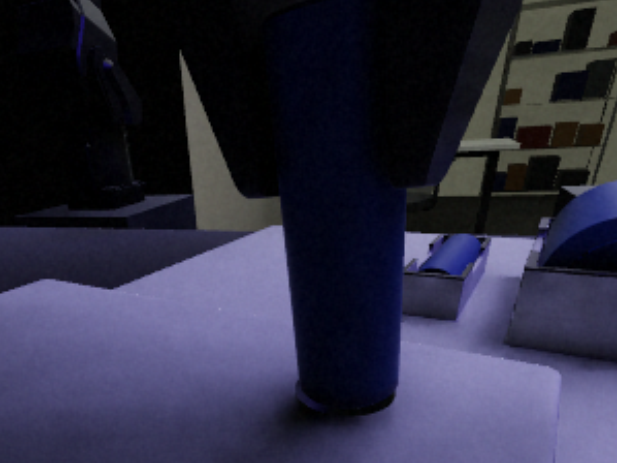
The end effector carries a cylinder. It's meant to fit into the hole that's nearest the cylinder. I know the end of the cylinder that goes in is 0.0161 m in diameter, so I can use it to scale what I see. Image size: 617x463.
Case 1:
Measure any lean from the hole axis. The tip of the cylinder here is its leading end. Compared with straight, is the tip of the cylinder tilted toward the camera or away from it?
The tip is tilted 5° away from the camera.
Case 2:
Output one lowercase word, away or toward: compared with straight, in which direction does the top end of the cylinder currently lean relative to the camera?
toward
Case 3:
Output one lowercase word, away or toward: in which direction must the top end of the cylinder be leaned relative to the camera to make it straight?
away
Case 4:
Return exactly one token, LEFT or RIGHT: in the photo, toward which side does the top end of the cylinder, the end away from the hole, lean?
LEFT
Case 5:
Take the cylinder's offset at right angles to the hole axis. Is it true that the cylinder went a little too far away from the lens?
No
